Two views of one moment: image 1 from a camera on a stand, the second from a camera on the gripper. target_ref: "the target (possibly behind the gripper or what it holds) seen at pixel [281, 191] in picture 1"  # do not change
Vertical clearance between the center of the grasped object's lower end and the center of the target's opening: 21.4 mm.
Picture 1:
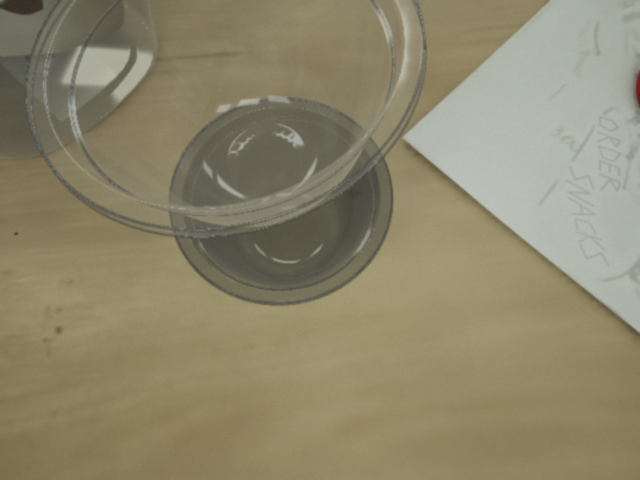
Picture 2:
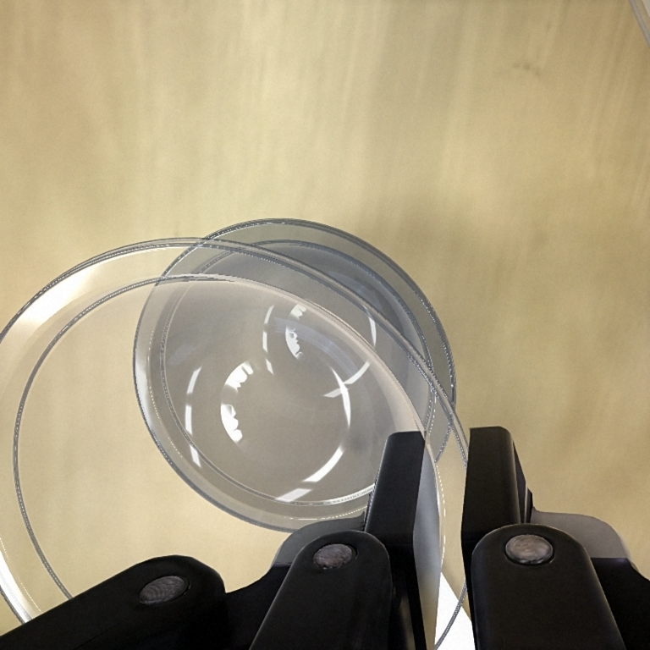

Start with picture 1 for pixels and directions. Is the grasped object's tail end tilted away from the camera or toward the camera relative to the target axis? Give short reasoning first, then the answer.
If it were straight, the grasped object would be seen about 30° from end-on
It's seen about 33° from end-on
Its tail end leans 33 - 30 = 3° away from the camera, so its leading end points toward the camera
=> away
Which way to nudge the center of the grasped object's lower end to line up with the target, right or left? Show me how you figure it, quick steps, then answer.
Leading end at [266, 158], target at [281, 191]
Gap along the axis ≈ 21.4 mm
Pushed straight in, it lands at [273, 183]
Its miss has a component of 6.3 px left
Scale that way ≈ 2.32 px/mm
Offset = 6.3 / 2.32 = 2.7 mm
=> right
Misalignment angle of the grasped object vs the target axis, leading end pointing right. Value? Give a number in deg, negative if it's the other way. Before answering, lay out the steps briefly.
Leading end at [266, 158]
50 mm back along its center line: [225, 54]
If it were straight, that would be at [240, 56]
The difference has a component of 13.7 px left
At about 4.05 px/mm, that's 13.7 / 4.05 = 3.4 mm
Its tail end leans asin(3.4 / 50) = 4° that way, so its leading end points right
=> 4
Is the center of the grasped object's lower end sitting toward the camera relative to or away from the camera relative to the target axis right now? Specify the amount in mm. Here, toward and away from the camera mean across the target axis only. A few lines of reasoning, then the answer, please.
Picture 1: leading end at [266, 158], target at [281, 191]
Picture 2: leading end at [277, 410], target at [284, 388]
Let g be the gap along the axis, d the offset away from picture 1's camera, and s the offset to the right in picture 1
s ≈ -2.7 mm
In picture 1 it looks 13.0 mm out along the axis: 0.43 g + 0.9 d + 0.02 s = 13.0
In picture 2 it looks 5.6 mm out along the axis: 0.46 g - 0.5 d + 0.73 s = 5.6
Solving: g = 21.2 mm, d = 4.4 mm
=> 4.4 mm away
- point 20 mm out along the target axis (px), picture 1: [276, 168]
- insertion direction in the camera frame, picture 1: [-0.01, 0.29, 0.96]
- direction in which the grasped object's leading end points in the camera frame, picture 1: [0.07, 0.31, 0.95]
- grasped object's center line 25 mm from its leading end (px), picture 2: [248, 449]
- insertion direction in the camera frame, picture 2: [0.22, -0.28, 0.93]
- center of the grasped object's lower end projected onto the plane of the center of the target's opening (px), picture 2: [298, 381]
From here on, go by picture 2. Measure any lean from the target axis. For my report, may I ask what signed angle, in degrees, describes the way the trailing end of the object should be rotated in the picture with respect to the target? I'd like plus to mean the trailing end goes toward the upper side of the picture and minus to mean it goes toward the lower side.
-4°
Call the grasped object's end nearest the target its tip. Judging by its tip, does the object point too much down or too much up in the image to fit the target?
down
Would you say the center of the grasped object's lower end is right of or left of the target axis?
right
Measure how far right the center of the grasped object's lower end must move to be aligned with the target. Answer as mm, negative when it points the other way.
-4.4
